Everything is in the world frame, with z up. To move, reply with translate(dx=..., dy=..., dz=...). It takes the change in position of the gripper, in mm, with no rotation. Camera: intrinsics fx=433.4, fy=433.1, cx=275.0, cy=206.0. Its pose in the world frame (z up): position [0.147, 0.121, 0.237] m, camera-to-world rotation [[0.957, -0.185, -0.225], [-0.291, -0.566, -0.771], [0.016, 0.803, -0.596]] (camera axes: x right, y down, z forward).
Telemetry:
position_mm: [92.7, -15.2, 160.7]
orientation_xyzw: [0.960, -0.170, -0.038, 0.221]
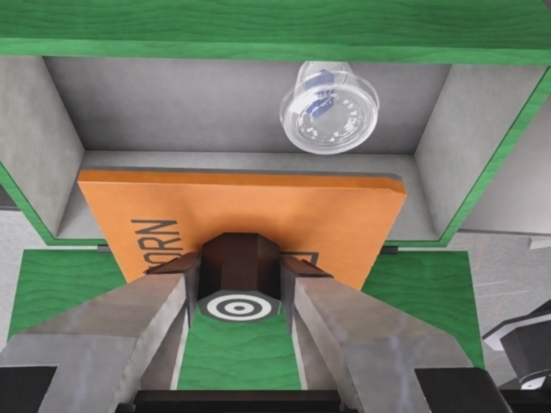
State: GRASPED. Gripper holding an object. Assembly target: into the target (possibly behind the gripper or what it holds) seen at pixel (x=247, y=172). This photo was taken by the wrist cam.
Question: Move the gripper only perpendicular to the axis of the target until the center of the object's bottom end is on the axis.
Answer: translate(dx=0.2, dy=1.8, dz=0.0)
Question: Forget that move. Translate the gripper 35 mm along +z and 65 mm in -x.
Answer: translate(dx=-65.0, dy=0.0, dz=35.0)
